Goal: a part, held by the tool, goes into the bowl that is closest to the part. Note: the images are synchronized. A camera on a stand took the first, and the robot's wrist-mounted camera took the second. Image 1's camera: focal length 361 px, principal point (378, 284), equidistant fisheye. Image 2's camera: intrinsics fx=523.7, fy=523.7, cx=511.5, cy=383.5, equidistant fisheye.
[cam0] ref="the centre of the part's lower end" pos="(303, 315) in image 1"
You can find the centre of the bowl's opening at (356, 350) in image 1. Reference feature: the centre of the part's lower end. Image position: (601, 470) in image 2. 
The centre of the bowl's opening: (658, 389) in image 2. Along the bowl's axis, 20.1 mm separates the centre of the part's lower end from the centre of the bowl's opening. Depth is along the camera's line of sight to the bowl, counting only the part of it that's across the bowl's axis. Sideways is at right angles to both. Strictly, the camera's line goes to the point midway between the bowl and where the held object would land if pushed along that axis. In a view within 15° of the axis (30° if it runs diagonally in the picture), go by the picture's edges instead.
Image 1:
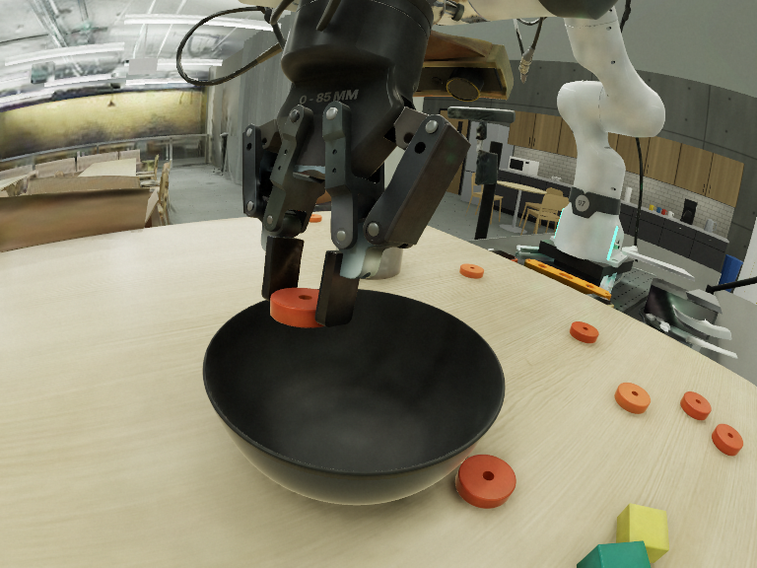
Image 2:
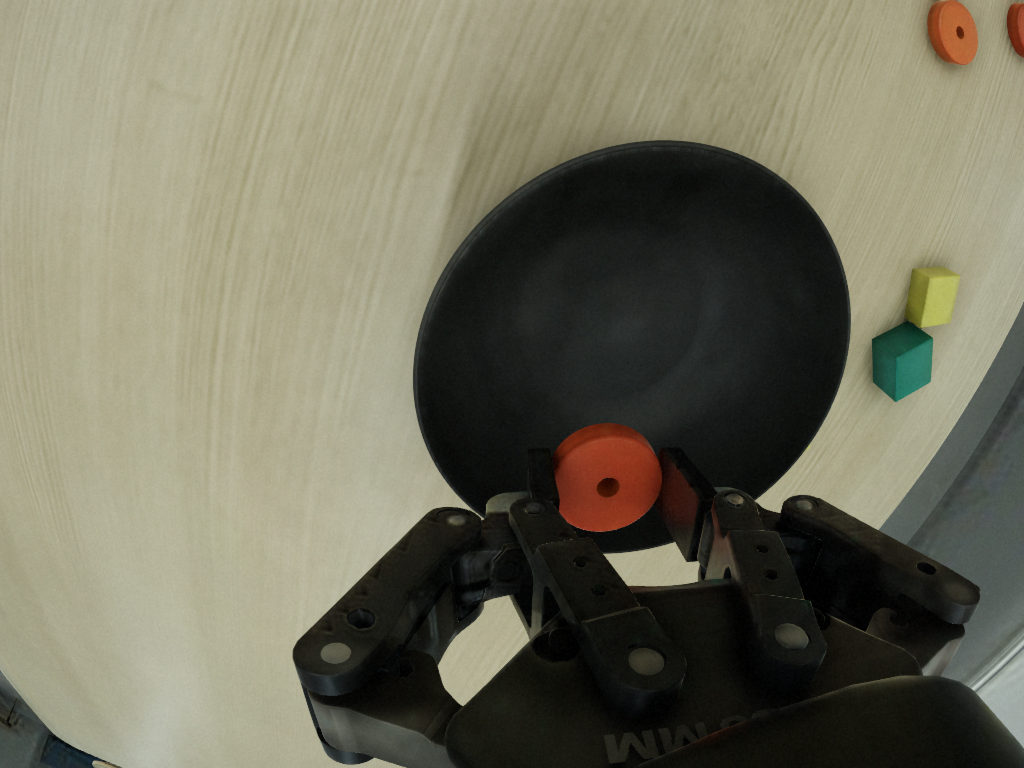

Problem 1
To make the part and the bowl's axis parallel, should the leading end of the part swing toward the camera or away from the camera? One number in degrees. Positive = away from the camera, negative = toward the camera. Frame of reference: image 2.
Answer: -8

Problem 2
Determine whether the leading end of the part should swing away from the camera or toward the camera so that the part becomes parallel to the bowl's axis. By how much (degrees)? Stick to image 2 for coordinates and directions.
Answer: Toward, 8 degrees

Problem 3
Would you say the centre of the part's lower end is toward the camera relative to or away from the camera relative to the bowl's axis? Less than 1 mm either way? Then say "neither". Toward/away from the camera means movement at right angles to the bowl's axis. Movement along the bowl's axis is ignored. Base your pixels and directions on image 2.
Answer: Away

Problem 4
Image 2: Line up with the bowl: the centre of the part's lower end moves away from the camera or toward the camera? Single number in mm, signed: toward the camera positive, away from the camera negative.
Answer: 5.2

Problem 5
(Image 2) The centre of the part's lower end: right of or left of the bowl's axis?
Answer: Left
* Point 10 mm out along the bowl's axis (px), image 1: (357, 335)
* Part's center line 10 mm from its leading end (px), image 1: (304, 297)
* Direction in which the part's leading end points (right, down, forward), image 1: [-0.13, 0.96, 0.26]
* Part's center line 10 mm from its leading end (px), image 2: (607, 487)
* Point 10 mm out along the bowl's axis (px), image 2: (667, 404)
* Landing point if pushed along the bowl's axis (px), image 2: (589, 436)
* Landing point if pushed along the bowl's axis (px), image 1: (303, 346)
